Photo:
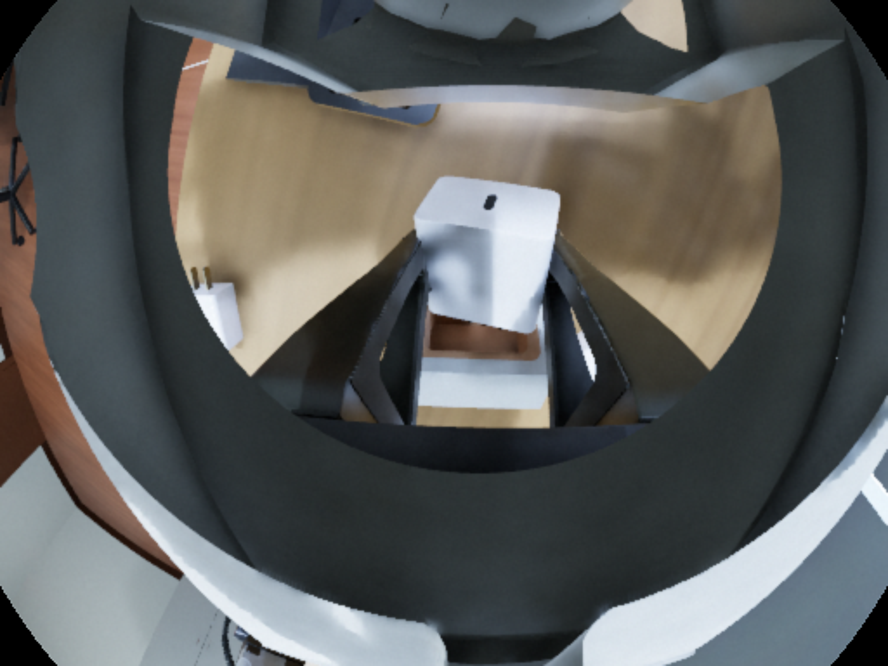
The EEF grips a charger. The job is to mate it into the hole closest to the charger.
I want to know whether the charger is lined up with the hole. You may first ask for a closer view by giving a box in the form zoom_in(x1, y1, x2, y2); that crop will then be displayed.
zoom_in(300, 110, 590, 400)
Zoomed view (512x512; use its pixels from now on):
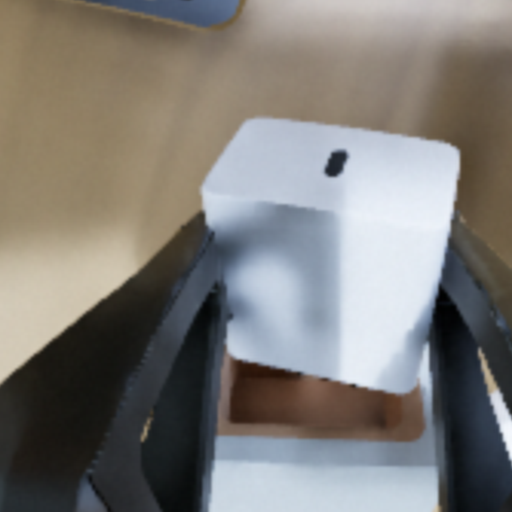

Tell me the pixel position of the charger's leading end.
[330, 375]

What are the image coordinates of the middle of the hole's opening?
[311, 375]

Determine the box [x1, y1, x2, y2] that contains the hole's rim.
[217, 327, 404, 428]

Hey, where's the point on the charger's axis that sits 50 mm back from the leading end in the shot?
[335, 203]

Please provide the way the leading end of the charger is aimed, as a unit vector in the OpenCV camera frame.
[0.07, 0.58, 0.81]

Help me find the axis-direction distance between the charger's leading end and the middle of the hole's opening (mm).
3.3 mm

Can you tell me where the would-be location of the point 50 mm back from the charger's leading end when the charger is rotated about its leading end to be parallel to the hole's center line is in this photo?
[350, 204]

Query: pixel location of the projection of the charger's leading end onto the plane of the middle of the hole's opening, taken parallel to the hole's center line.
[329, 383]

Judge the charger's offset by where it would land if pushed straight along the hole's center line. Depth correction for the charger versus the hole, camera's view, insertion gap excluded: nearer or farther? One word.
farther

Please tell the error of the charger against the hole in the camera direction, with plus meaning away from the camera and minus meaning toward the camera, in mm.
-2.0 mm

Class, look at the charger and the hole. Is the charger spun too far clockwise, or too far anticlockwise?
clockwise

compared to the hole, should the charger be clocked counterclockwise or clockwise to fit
counterclockwise

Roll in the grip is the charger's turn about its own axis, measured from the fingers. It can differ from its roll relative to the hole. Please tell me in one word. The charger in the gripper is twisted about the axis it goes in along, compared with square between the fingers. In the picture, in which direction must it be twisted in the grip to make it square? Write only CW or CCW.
CCW

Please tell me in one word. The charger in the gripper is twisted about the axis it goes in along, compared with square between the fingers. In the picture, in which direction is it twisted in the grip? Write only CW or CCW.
CW

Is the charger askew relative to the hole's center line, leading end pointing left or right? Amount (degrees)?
Right, 3°

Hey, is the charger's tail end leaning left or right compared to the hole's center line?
Left

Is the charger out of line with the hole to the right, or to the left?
right

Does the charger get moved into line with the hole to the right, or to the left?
left

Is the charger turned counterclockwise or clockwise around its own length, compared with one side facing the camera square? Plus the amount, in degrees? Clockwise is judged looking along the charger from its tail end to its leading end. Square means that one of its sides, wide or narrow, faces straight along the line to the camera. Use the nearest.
Clockwise, 12°
